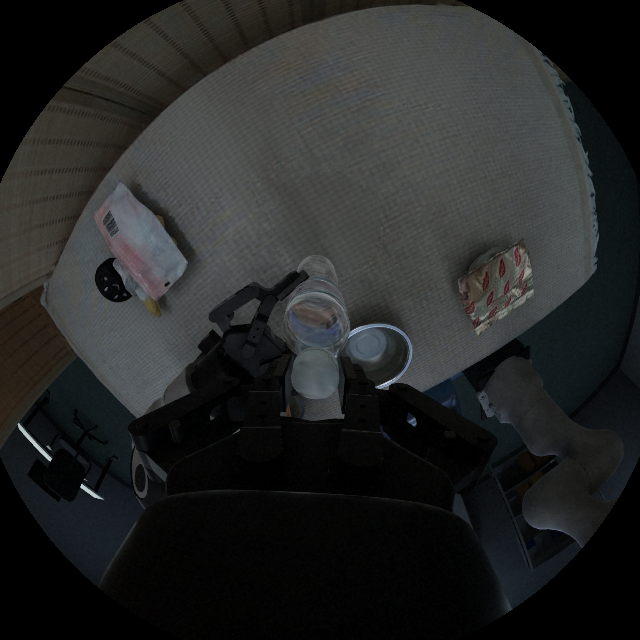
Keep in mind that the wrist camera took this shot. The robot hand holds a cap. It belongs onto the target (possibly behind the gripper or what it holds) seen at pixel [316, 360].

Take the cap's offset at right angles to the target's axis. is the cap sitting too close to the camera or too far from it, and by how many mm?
too far from the camera, 2.1 mm
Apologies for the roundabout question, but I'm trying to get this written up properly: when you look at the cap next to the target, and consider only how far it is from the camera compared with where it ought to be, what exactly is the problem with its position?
It's too far from the camera
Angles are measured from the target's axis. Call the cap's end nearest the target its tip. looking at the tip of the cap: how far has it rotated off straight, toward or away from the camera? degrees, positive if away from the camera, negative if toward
+10.1°
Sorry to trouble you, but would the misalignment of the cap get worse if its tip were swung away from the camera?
Yes
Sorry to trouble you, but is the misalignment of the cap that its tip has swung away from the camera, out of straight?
Yes
